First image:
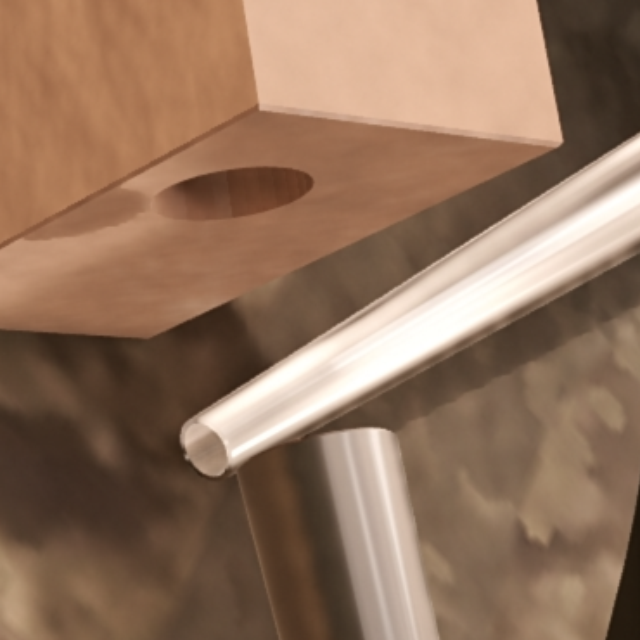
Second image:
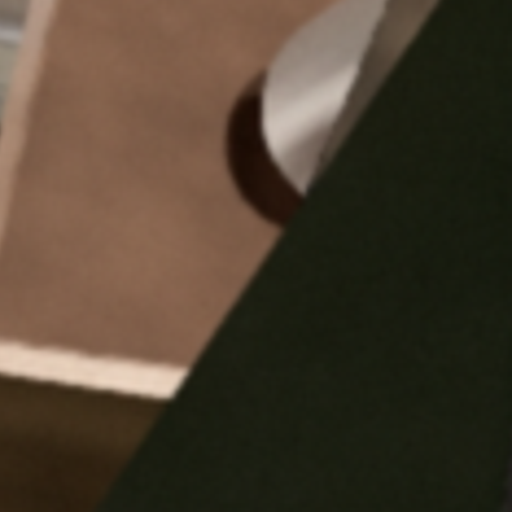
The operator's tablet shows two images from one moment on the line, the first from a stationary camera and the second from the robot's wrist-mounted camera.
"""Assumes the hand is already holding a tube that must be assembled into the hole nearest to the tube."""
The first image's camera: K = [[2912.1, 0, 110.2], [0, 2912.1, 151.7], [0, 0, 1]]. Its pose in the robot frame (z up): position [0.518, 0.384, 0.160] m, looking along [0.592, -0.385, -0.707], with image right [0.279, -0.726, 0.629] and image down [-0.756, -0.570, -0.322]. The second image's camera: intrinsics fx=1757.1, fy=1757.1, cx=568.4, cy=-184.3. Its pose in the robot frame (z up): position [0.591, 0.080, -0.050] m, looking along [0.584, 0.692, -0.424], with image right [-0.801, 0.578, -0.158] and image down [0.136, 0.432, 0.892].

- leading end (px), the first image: x=316, y=452
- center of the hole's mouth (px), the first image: x=232, y=194
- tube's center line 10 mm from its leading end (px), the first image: x=334, y=529
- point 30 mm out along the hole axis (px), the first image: x=265, y=418
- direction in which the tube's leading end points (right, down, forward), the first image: [-0.20, -0.92, 0.33]
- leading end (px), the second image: x=364, y=110
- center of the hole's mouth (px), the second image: x=315, y=143
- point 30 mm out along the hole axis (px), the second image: x=392, y=92
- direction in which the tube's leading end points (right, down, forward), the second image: [-0.34, 0.30, 0.89]
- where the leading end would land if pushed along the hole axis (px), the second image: x=275, y=168
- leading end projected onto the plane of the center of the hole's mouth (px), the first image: x=274, y=187

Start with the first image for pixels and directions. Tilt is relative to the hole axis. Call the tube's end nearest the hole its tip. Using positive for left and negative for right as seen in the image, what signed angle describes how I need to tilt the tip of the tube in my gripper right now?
-4°

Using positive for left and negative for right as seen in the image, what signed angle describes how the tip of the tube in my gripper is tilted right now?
4°

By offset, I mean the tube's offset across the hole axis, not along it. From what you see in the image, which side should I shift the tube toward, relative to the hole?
The left

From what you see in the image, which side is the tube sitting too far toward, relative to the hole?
The right

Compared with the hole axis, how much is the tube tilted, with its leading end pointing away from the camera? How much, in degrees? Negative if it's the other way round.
1

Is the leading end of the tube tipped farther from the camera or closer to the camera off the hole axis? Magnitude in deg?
1 deg farther

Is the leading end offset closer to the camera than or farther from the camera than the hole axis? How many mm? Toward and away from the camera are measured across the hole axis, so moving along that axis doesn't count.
0 mm

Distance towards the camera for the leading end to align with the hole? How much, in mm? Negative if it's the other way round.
0
